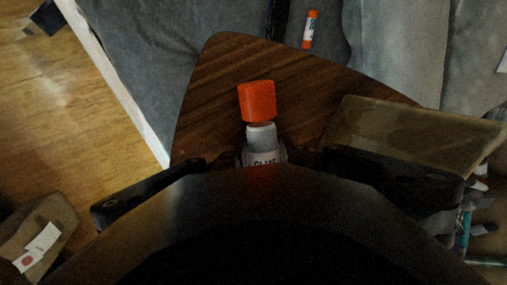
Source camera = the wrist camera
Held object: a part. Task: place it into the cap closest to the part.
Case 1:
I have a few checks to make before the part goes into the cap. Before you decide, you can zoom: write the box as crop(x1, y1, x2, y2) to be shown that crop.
crop(230, 100, 330, 200)
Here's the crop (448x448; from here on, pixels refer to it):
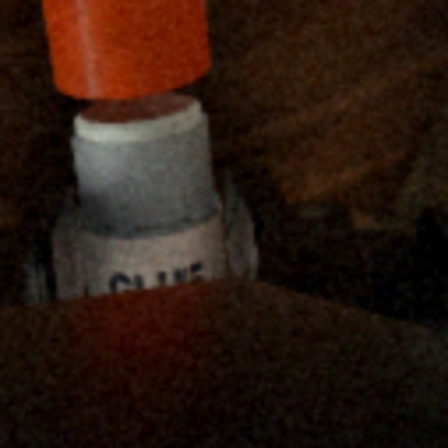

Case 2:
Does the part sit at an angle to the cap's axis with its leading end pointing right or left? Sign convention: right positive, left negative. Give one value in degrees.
1

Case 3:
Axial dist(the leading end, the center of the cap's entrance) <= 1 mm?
No

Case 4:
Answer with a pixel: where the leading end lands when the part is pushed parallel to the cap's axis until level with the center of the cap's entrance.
(131, 72)

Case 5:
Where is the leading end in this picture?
(136, 106)

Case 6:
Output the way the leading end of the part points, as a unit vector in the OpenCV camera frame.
[-0.13, -0.94, -0.32]

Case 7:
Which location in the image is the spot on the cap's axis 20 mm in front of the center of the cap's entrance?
(146, 177)

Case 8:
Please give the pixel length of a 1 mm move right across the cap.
5.8

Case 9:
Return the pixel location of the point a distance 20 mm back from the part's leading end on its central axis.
(149, 211)

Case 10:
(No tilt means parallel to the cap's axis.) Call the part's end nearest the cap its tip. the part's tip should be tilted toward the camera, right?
yes

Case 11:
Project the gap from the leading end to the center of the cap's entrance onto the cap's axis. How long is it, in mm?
6.2 mm

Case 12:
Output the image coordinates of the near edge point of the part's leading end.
(138, 122)

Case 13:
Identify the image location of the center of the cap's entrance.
(133, 72)

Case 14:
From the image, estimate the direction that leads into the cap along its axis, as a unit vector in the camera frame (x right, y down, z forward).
[-0.14, -0.90, -0.41]
